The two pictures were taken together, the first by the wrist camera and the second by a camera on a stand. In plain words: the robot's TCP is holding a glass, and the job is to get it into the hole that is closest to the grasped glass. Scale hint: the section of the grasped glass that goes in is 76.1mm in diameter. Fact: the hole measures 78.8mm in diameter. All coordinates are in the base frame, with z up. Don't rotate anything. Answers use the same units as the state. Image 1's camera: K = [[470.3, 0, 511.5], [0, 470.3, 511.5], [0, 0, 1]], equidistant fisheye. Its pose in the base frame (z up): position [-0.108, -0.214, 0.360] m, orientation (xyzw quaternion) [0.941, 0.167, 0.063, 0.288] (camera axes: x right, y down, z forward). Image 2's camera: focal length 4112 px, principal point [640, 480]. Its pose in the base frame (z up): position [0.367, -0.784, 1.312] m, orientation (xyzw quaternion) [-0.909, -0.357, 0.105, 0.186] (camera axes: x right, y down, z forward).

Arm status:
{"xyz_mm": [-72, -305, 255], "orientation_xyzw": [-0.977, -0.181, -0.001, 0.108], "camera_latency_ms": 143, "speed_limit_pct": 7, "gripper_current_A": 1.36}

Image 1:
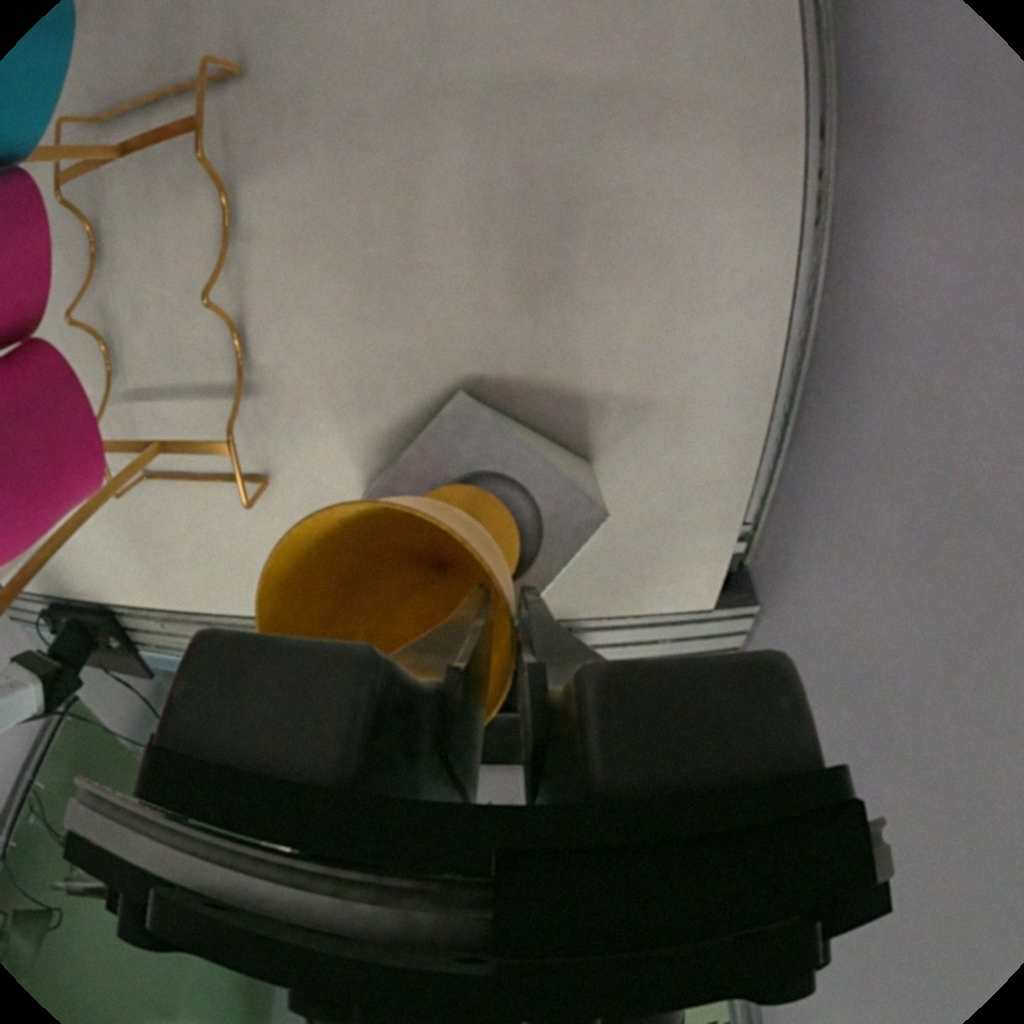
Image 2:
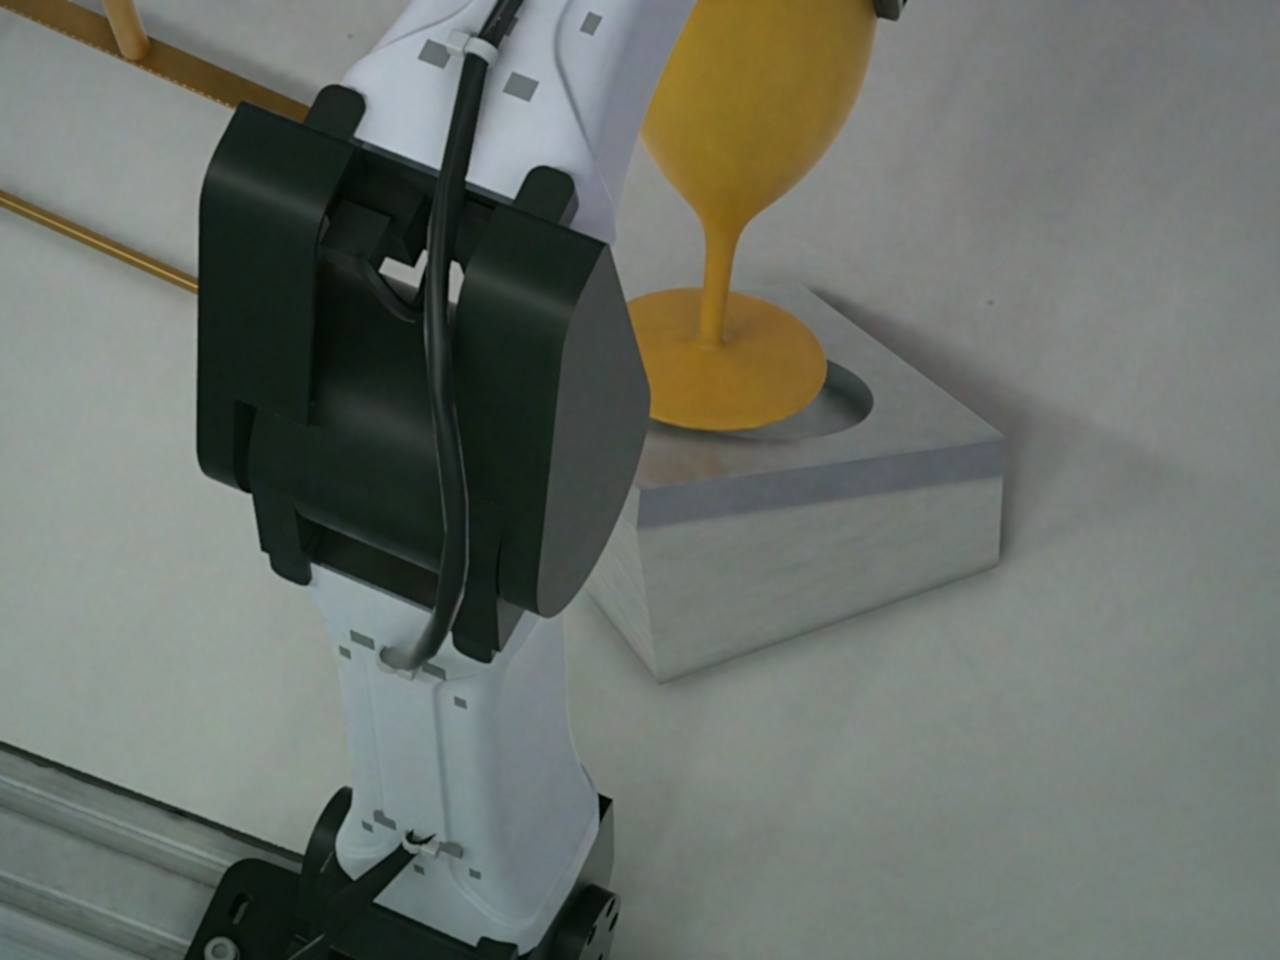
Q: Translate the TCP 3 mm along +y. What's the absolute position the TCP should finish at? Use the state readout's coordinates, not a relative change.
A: [-72, -302, 255]

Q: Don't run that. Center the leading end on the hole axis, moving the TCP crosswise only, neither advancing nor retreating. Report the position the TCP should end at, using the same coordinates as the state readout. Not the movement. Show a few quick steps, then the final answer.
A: Now at [-72, -305, 255]
Move by [9, 13, -5]
x: -72 + 9 = -63
y: -305 + 13 = -292
z: 255 - 5 = 250
So: [-63, -292, 250]
